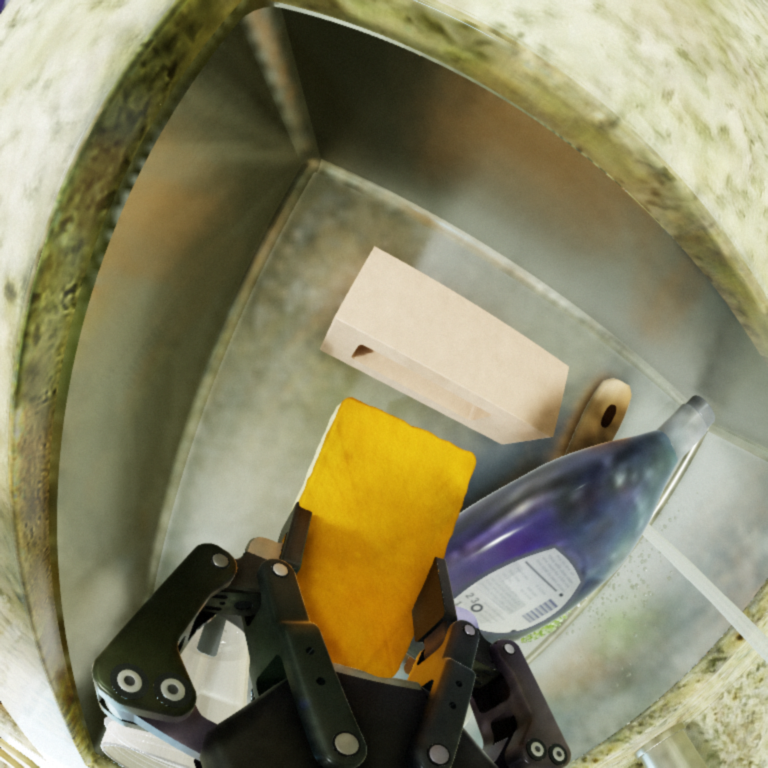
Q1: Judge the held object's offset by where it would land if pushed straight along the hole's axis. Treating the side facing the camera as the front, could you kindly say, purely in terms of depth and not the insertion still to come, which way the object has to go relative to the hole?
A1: Toward the front

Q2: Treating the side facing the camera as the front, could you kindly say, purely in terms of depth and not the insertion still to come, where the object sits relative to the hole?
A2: Behind it

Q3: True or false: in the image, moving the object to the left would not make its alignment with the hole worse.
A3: True

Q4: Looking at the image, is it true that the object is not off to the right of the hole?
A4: No

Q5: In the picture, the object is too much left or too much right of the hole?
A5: Too much right

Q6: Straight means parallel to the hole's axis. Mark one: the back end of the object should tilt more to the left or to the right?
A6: left

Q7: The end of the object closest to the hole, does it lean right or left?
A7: It leans left.

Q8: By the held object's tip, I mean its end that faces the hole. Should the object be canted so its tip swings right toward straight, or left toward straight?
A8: Right
